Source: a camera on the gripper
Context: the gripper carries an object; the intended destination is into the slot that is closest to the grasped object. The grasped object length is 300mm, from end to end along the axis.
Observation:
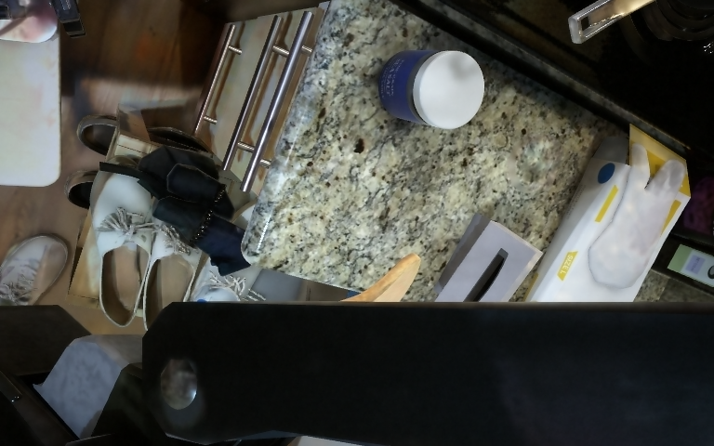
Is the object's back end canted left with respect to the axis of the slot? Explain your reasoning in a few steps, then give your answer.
Leading end at [401, 292]
50 mm back along its center line: [382, 299]
If it were straight, that would be at [367, 295]
The difference has a component of 14.2 px right
At about 1.56 px/mm, that's 14.2 / 1.56 = 9.1 mm
Its back end leans asin(9.1 / 50) = 10° that way, so its leading end points left
Answer: no
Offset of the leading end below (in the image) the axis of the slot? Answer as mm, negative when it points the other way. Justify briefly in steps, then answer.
Leading end at [401, 292], slot at [484, 283]
Gap along the axis ≈ 207.0 mm
Pushed straight in, it lands at [484, 284]
Its miss has a component of 1.1 px toward the bottom of the picture
Scale that way ≈ 1.01 px/mm
Offset = 1.1 / 1.01 = 1.1 mm
Answer: +1.1
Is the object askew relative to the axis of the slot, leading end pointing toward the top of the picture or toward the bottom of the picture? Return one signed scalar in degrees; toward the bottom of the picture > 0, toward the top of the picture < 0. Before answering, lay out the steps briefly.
Leading end at [401, 292]
50 mm back along its center line: [382, 299]
If it were straight, that would be at [367, 295]
The difference has a component of 3.0 px toward the bottom of the picture
At about 1.74 px/mm, that's 3.0 / 1.74 = 1.7 mm
Its back end leans asin(1.7 / 50) = 2° that way, so its leading end points toward the top of the picture
Answer: -2
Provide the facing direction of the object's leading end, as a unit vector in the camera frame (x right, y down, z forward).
[0.30, 0.05, 0.95]
